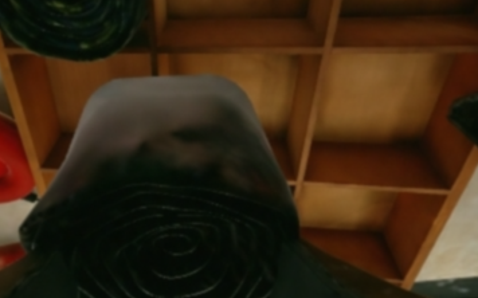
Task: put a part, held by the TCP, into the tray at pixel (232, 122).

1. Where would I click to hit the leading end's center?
(167, 152)
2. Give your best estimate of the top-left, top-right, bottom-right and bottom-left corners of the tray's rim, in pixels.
(156, 53), (323, 52), (297, 181), (163, 175)
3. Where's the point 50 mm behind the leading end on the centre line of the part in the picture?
(169, 229)
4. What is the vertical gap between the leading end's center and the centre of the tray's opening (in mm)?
37.1 mm
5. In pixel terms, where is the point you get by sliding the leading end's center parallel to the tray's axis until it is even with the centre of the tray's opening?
(175, 113)
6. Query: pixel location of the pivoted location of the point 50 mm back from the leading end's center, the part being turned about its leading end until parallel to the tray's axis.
(152, 229)
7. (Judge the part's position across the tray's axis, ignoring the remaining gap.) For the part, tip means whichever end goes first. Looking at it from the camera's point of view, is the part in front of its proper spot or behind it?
front
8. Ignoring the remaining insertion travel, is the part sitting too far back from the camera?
No.
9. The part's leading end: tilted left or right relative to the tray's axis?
Left
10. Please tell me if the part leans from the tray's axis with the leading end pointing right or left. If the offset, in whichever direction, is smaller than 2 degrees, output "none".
Left
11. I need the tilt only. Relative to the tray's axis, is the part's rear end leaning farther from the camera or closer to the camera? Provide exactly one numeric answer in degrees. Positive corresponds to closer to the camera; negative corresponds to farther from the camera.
1.0
